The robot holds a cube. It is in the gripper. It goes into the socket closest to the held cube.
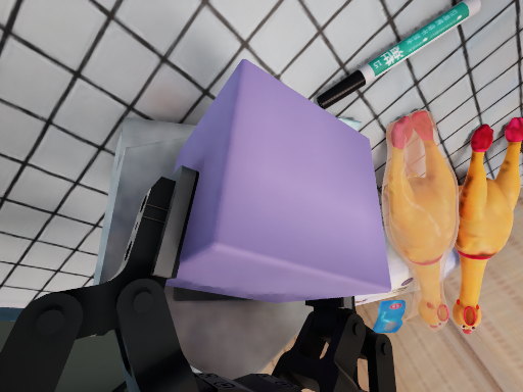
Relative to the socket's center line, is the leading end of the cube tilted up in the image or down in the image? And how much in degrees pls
Down, 1 degree
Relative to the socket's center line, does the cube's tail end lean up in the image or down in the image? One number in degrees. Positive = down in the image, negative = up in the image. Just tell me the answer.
-1
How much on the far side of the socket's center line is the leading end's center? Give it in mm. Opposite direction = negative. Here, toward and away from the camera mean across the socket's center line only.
-9.6
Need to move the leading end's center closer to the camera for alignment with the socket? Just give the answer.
No
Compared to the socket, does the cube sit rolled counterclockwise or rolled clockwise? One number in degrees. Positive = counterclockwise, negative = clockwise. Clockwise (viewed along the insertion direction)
-8
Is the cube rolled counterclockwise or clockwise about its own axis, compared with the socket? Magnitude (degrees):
Clockwise, 8 degrees
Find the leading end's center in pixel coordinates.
(227, 227)
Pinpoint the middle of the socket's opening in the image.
(239, 235)
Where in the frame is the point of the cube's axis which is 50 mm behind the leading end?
(283, 194)
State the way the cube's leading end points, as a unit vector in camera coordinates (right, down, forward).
[-0.56, 0.36, 0.75]
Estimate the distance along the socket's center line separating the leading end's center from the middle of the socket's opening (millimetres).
7.6 mm
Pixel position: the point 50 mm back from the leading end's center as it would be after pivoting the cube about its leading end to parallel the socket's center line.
(284, 195)
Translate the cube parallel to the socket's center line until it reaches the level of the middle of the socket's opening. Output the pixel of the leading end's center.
(221, 230)
